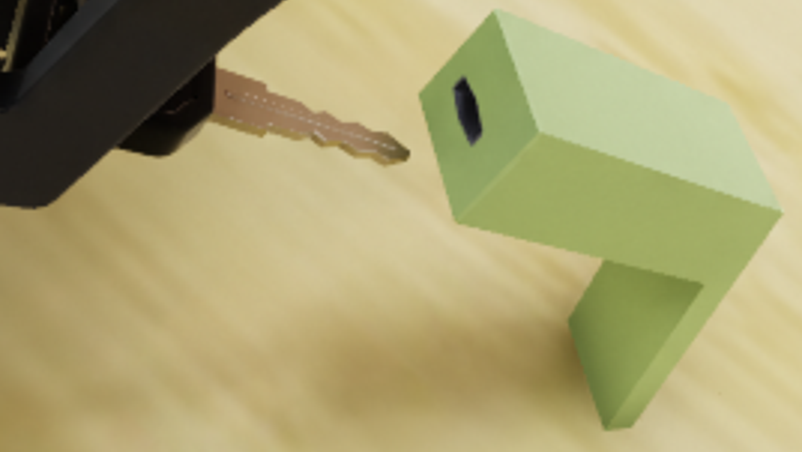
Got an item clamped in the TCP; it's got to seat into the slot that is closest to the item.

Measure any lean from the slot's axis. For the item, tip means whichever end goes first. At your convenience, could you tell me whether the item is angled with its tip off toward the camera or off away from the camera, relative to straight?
Toward

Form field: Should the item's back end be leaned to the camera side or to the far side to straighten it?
The back end should be leaned 9° to the camera side.

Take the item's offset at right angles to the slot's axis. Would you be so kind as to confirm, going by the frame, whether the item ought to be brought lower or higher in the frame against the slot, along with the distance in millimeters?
Higher, 7 mm

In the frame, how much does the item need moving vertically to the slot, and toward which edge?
7 mm, toward the top edge

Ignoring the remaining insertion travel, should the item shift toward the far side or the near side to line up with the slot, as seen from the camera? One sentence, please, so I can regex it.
It should shift toward the near side.

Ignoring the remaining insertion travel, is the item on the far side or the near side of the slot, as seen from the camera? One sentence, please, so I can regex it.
It is on the far side.
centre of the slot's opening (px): (467, 109)
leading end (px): (408, 156)
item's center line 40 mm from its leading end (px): (57, 43)
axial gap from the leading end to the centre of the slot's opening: 3 mm
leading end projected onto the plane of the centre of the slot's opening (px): (426, 161)
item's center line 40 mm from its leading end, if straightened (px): (67, 60)
